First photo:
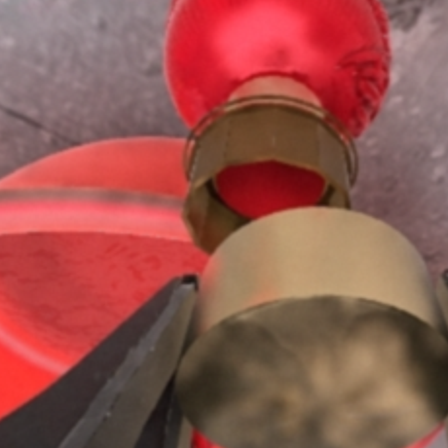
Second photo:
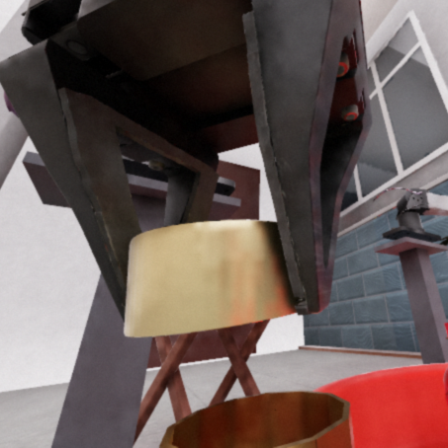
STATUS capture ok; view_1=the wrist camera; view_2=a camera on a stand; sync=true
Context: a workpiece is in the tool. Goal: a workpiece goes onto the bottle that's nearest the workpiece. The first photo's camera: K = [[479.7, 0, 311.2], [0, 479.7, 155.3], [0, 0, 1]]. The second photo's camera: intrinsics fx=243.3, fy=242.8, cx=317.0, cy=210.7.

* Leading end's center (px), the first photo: [315, 296]
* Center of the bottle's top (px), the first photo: [269, 221]
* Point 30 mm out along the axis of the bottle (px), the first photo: [262, 334]
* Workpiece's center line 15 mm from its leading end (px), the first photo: [317, 359]
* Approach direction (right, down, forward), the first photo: [-0.03, -0.63, 0.77]
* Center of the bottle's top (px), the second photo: [263, 413]
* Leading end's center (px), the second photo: [230, 317]
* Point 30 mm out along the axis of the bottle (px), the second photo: [264, 283]
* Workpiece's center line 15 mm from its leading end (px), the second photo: [229, 263]
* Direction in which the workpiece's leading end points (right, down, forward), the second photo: [0.12, 0.95, -0.28]
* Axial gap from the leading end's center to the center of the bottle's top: 22.0 mm
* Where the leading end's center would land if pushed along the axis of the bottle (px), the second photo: [223, 413]
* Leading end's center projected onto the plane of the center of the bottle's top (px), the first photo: [312, 219]

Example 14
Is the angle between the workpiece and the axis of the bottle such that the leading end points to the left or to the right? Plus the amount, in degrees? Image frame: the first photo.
1° right

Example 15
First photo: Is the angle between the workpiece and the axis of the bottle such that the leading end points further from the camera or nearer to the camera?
Further

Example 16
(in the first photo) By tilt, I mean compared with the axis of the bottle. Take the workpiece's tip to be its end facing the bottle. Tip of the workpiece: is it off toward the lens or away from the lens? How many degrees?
Away from the lens, 8°

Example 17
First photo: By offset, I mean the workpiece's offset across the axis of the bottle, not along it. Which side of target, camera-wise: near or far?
Near.

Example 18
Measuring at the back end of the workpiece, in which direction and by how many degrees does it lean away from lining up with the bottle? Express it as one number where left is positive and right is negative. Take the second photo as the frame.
+4°

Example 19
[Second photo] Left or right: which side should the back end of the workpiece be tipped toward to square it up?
Right
